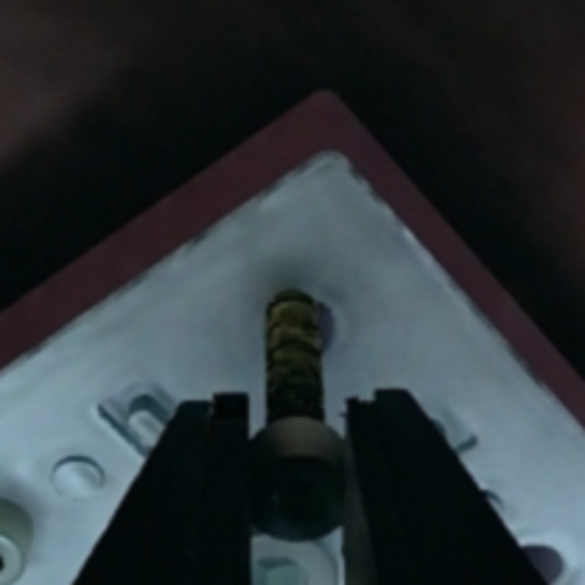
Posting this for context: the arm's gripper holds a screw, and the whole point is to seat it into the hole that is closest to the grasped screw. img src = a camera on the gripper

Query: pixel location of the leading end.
(290, 304)
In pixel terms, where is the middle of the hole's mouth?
(300, 328)
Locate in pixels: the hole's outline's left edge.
(264, 329)
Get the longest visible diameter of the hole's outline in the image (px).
70 px
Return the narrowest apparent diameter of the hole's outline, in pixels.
56 px
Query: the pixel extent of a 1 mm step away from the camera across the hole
8.7
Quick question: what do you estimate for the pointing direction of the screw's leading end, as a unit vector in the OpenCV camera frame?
[-0.02, -0.35, 0.94]
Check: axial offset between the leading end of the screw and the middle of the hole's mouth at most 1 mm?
Yes
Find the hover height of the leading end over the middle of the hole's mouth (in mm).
0.8 mm
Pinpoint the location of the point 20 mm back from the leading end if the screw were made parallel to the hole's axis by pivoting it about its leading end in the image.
(294, 465)
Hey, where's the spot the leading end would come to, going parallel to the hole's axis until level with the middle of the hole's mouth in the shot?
(290, 299)
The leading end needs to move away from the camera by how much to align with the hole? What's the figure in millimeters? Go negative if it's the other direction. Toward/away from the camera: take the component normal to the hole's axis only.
3.4
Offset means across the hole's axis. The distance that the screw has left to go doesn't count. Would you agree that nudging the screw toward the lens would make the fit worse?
Yes
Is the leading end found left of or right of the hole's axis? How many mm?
Left, 0.8 mm
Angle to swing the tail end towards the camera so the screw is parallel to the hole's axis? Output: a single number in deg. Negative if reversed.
-2
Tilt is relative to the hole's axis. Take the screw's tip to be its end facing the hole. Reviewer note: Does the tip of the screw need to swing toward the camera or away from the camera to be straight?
The tip needs to swing 2° toward the camera.
